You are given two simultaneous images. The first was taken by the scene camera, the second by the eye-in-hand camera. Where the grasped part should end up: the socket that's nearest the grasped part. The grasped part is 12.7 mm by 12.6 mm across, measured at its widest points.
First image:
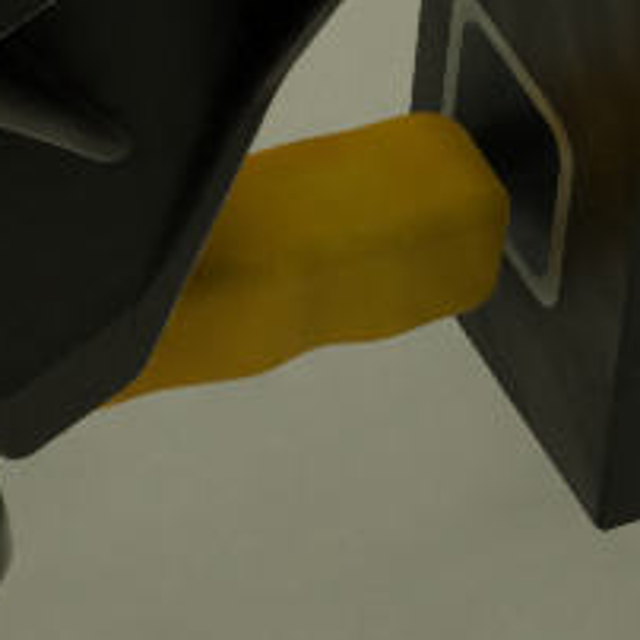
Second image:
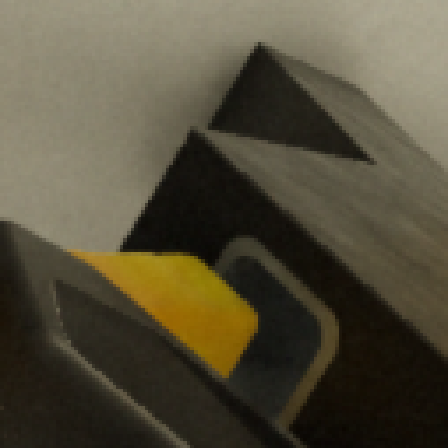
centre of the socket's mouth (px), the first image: [505, 148]
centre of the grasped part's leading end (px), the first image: [482, 204]
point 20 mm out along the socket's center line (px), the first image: [259, 224]
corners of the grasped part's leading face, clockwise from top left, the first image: [460, 102], [525, 195], [503, 307], [439, 214]
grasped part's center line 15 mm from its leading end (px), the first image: [299, 249]
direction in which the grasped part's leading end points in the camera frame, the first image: [0.89, -0.21, 0.41]
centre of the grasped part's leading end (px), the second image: [213, 325]
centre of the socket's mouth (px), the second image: [251, 342]
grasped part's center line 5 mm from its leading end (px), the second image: [189, 326]
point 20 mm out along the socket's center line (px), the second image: [141, 337]
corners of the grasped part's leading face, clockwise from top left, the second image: [202, 258], [270, 318], [224, 396], [158, 333]
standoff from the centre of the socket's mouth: 2.1 mm
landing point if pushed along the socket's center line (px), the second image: [223, 326]
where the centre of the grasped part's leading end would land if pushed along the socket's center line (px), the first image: [506, 196]

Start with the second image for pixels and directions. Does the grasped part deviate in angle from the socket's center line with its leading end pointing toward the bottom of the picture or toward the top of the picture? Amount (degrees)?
up, 2.3 degrees

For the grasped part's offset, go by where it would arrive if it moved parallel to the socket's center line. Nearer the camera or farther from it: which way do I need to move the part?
Nearer the camera.

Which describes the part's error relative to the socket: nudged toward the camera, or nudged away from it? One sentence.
It's nudged away from the camera.

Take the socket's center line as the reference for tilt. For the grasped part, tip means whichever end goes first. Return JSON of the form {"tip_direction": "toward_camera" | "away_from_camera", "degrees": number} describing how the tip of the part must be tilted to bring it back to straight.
{"tip_direction": "toward_camera", "degrees": 4.0}

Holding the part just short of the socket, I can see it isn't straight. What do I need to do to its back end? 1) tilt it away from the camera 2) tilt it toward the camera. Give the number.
1

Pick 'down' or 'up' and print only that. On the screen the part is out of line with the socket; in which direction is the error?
up

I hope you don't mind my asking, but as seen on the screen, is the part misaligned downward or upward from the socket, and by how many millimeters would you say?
Upward, 1.6 mm

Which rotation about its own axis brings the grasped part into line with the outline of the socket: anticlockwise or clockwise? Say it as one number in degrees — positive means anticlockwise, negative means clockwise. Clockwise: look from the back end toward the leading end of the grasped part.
-1.2

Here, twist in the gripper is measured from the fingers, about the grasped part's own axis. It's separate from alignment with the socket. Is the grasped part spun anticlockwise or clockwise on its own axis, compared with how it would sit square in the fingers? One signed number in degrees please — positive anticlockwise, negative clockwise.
6.0
